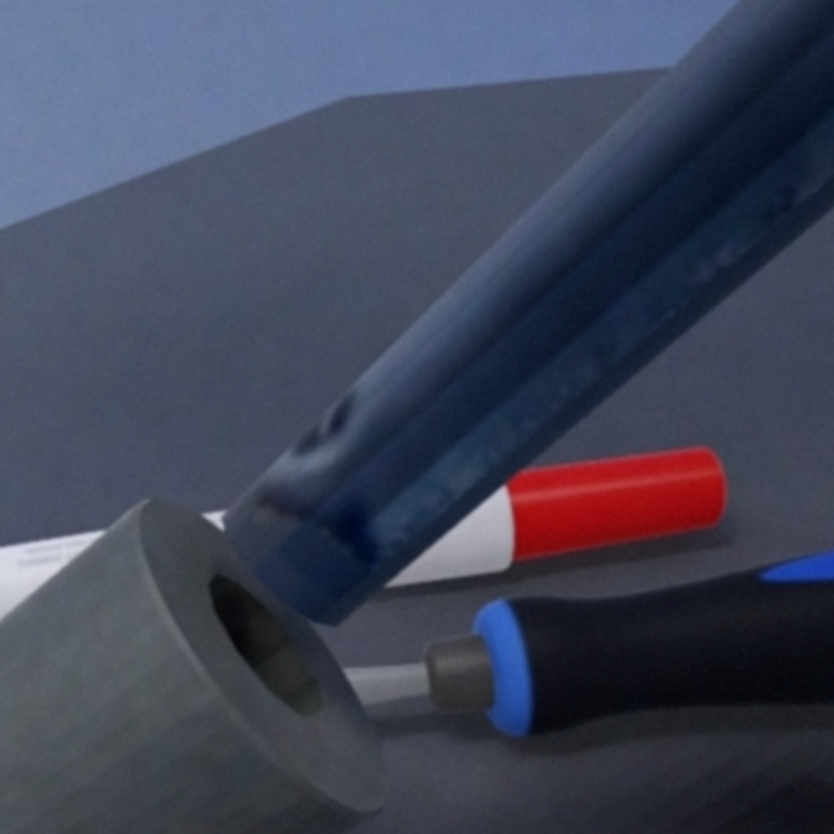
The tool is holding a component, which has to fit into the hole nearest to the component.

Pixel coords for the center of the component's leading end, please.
(281, 566)
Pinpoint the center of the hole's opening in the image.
(267, 645)
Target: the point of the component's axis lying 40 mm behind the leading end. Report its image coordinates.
(718, 165)
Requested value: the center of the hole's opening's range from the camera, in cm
10.0 cm
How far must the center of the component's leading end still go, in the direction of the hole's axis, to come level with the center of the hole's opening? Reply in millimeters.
5 mm
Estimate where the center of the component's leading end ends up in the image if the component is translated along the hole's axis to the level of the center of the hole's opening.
(235, 600)
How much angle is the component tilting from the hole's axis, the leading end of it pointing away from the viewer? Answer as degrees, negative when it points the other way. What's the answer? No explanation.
4
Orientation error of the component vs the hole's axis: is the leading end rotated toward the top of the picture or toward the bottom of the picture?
Down
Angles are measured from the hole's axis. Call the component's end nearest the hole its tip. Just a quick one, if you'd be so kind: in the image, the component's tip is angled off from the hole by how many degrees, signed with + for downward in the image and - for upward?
+7°
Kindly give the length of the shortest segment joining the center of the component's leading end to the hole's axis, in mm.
5 mm
